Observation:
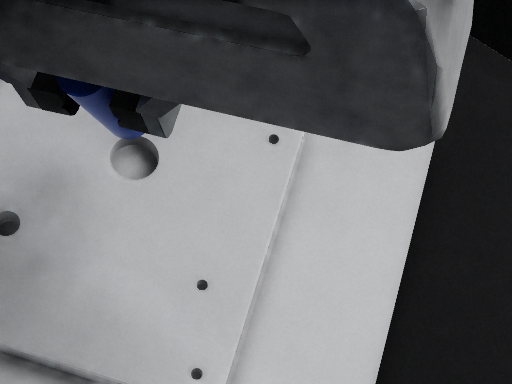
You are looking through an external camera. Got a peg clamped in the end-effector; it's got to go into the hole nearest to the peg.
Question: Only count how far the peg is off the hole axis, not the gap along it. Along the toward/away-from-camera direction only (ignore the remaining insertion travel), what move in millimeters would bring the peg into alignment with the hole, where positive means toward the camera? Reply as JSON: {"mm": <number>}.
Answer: {"mm": -1.3}
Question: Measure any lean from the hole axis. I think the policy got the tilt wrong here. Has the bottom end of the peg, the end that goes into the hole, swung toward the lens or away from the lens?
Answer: away
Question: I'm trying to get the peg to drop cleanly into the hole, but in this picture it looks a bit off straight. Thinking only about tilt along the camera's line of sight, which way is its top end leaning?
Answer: Toward the camera
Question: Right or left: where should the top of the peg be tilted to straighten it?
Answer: right
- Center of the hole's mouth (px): (134, 157)
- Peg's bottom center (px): (130, 115)
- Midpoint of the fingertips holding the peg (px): (108, 103)
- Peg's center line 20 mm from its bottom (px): (112, 98)
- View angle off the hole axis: 26°
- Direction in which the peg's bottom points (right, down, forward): [0.15, 0.19, 0.97]
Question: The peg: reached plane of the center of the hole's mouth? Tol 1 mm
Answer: No
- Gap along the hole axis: 33.8 mm
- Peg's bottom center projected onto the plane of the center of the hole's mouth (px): (130, 160)
